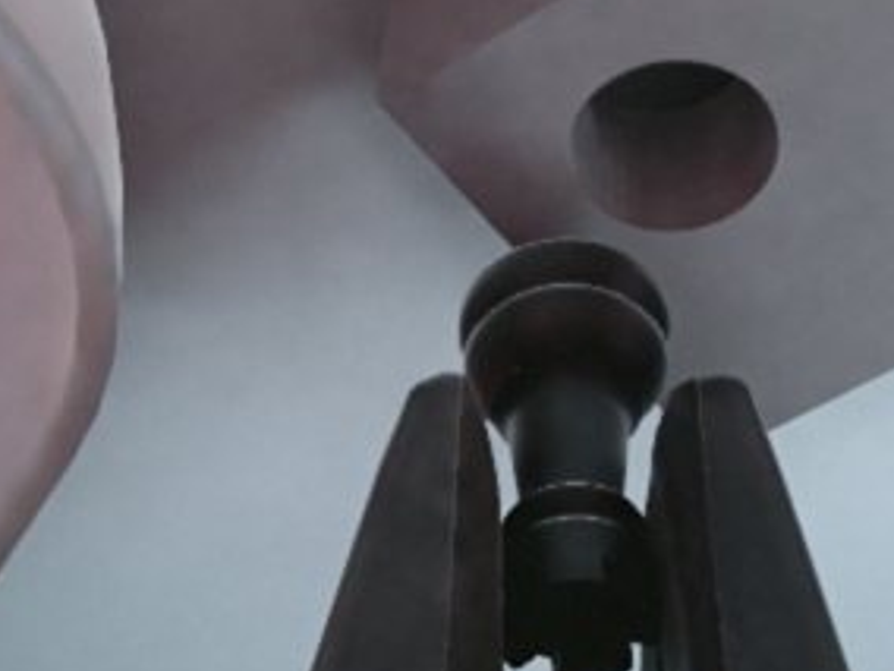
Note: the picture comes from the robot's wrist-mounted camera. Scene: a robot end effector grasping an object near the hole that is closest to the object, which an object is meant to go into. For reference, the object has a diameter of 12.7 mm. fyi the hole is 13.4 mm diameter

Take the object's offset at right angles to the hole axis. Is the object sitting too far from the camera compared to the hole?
Yes
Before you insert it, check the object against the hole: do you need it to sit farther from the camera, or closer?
Closer
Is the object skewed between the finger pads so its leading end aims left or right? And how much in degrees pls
Left, 1.2°
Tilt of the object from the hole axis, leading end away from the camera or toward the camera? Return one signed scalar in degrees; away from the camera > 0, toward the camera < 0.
-2.5
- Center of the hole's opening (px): (673, 148)
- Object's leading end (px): (563, 313)
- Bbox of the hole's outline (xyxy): [568, 60, 778, 231]
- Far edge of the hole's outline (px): (677, 231)
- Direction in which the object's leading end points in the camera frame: [-0.04, -0.56, 0.83]
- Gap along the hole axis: 9 mm
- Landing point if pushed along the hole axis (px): (561, 223)
